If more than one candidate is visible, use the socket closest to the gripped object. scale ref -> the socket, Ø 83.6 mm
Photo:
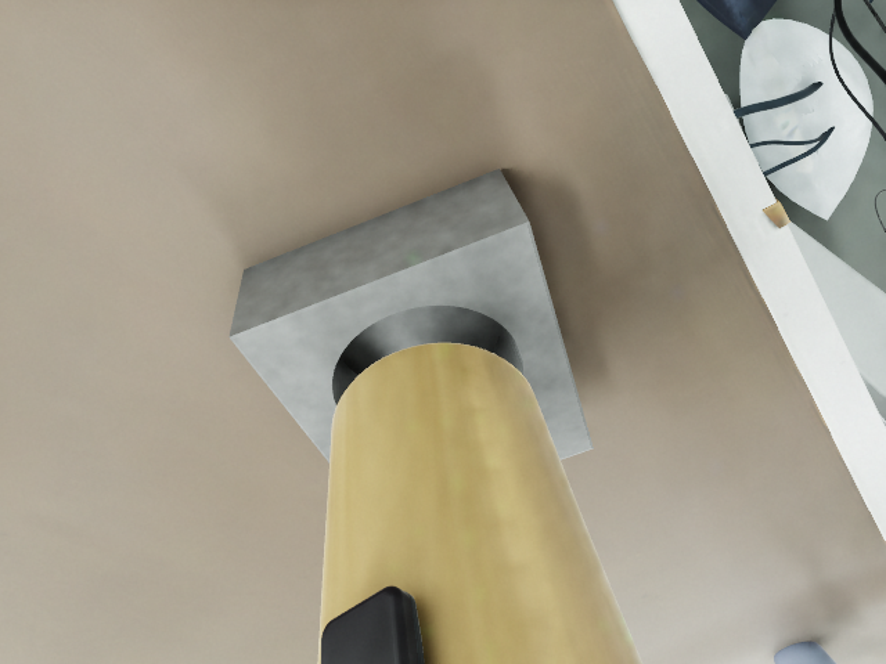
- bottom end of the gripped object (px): (436, 424)
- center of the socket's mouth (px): (429, 383)
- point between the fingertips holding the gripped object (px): (384, 620)
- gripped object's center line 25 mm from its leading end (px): (444, 471)
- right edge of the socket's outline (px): (523, 365)
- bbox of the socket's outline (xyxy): [332, 305, 523, 446]
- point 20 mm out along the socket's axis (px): (436, 417)
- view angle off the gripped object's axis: 42 degrees
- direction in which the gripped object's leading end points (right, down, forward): [-0.12, -0.53, 0.84]
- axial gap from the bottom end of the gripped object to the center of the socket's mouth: 27.7 mm
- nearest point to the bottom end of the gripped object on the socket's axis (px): (439, 431)
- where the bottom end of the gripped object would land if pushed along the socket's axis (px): (427, 377)
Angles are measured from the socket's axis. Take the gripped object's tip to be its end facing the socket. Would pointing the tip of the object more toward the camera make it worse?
No
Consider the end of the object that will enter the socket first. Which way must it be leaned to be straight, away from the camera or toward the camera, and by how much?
Toward the camera, 6°
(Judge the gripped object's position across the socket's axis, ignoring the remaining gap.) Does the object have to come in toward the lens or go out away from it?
out
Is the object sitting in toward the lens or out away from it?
in
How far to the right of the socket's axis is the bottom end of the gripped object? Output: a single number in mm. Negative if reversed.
-0.5
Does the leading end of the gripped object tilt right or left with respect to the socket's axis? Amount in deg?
1 degree right
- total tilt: 6 degrees
